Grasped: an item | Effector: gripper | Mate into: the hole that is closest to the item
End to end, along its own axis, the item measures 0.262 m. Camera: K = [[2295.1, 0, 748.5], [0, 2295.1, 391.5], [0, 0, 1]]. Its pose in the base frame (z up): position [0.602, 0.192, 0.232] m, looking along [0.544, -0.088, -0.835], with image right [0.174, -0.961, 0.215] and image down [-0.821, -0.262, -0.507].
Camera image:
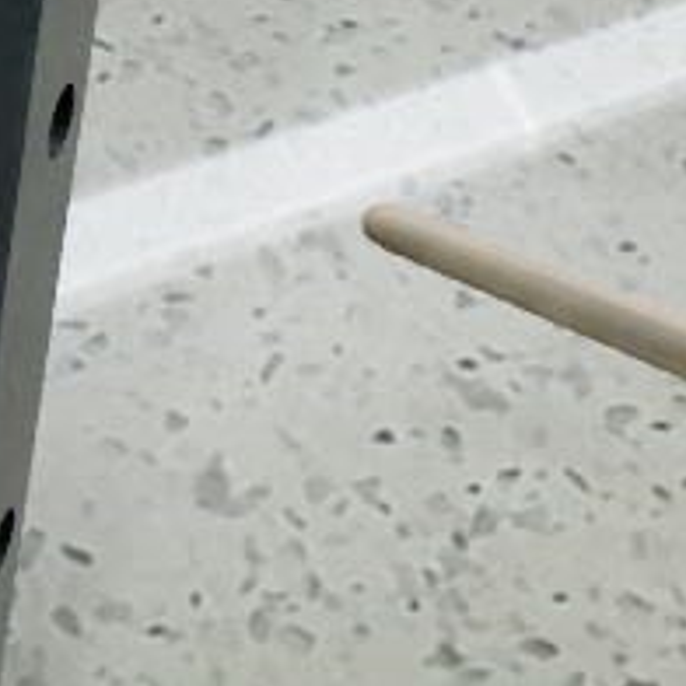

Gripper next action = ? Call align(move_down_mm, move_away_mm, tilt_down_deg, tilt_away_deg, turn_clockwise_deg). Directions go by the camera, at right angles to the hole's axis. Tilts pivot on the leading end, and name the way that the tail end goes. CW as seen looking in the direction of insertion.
align(-0.8, -1.3, -7, 5, 0)
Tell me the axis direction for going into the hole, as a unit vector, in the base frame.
[0.00, 1.00, 0.00]
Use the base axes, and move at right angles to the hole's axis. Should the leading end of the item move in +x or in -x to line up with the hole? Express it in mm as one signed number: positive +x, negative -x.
-0.1
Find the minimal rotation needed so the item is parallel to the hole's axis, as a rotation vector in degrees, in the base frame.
[0, 0, 9]
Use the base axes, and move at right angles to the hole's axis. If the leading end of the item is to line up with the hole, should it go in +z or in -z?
+z
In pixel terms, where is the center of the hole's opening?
(61, 121)
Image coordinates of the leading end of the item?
(364, 215)
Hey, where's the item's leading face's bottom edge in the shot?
(356, 236)
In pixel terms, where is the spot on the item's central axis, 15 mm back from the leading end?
(543, 289)
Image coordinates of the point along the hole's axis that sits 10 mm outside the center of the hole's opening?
(191, 157)
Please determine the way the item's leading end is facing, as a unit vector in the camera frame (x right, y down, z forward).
[-0.92, -0.38, 0.00]
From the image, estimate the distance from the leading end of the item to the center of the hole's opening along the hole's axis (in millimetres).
23.6
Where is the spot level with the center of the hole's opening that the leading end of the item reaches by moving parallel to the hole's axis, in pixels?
(62, 132)
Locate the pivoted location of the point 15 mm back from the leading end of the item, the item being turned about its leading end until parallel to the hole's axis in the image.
(552, 267)
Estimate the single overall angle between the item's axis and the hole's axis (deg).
9
